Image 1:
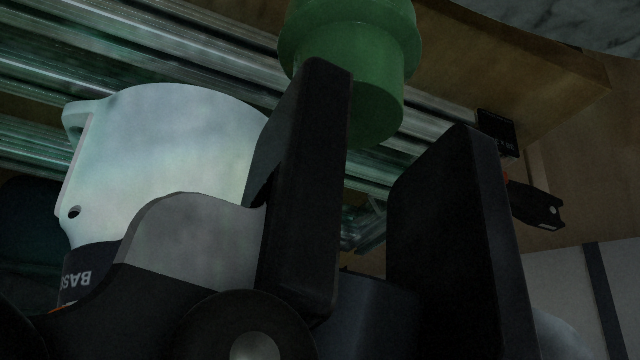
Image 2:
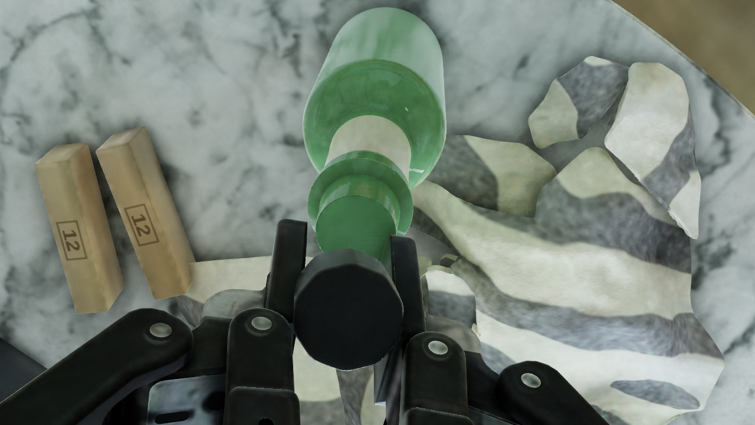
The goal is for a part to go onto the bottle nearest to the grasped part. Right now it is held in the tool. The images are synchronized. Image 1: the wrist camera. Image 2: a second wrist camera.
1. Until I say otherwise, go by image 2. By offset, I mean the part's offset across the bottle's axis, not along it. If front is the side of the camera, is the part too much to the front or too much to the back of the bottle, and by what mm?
Too much to the back, 1.7 mm.
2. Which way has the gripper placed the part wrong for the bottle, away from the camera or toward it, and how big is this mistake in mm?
Away from the camera, 1.7 mm.
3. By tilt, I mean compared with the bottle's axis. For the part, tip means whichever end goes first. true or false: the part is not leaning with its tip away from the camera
false
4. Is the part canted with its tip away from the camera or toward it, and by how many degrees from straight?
Tip away from the camera, 13°
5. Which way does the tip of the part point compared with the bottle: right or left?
Left
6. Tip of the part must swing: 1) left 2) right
2
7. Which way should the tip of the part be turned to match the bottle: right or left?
Right
